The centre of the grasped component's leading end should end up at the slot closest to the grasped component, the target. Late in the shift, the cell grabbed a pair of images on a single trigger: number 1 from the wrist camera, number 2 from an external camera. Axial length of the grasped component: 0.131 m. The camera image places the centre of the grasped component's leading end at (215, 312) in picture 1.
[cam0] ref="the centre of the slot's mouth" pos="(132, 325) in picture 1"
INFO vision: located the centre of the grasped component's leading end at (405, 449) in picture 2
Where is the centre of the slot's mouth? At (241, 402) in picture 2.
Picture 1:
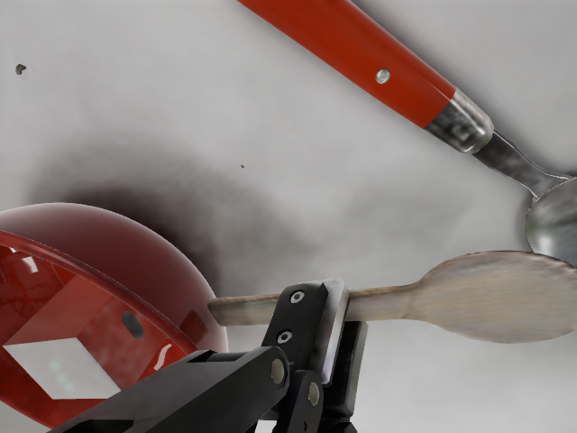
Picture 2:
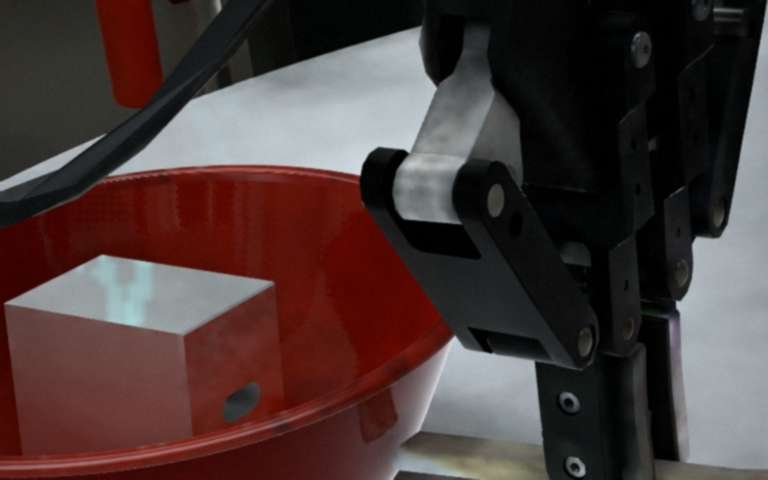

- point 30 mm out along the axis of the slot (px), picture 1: (183, 318)
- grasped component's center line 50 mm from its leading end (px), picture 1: (321, 307)
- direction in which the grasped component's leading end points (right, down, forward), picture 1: [-0.83, 0.15, 0.54]
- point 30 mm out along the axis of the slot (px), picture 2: (352, 423)
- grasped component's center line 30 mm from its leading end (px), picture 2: (525, 463)
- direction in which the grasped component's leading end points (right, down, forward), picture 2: [-0.84, -0.04, 0.54]
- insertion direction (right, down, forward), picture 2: [-0.85, -0.12, 0.52]
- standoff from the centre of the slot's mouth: 44.5 mm
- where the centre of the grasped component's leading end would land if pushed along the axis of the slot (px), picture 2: (239, 417)
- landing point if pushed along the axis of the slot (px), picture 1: (138, 322)
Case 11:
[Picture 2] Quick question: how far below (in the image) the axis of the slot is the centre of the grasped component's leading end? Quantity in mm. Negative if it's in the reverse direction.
+3.5
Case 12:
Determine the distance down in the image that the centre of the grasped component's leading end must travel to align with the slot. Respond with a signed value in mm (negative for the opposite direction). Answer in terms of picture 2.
-3.5
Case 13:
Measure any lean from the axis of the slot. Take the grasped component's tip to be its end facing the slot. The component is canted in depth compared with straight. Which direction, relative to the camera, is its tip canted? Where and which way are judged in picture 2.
Away from the camera
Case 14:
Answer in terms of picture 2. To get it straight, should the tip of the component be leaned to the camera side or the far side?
Lean it 2° to the camera side.
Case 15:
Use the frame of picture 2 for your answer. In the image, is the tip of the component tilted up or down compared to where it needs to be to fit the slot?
down
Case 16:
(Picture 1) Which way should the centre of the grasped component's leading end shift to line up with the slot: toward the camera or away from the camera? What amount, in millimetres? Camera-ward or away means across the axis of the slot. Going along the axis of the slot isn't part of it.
toward, 3.4 mm
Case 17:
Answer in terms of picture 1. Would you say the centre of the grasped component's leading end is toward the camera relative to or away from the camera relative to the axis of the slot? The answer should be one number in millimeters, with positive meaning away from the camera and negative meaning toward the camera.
+3.4
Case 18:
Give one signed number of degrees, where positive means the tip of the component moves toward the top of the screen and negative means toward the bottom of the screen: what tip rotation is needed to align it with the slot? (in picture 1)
-3
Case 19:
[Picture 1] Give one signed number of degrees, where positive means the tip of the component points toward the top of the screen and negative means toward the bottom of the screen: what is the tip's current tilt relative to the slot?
3
